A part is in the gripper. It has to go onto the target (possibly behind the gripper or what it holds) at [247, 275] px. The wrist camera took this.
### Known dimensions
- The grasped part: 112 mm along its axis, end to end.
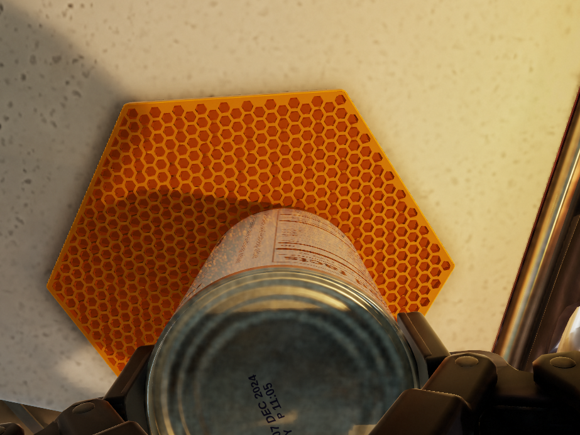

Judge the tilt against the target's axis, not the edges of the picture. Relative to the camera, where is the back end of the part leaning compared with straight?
Toward the camera
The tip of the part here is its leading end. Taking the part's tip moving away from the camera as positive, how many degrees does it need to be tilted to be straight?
-7.0°
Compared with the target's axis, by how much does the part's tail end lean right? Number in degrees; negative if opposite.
-1.1
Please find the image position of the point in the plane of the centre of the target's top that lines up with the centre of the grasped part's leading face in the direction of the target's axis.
[284, 279]
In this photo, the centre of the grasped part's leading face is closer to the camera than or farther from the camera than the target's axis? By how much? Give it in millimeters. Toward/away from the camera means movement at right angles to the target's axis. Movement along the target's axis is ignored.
0.6 mm farther
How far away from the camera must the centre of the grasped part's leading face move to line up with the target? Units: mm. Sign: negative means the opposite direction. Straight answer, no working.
-0.6
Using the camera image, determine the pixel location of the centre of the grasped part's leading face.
[284, 287]
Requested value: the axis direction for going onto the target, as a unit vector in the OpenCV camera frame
[0.03, -0.23, 0.97]
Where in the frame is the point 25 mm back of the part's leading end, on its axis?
[283, 304]
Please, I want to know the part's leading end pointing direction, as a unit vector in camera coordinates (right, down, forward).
[0.04, -0.11, 0.99]
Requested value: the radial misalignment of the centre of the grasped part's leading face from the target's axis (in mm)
17.5
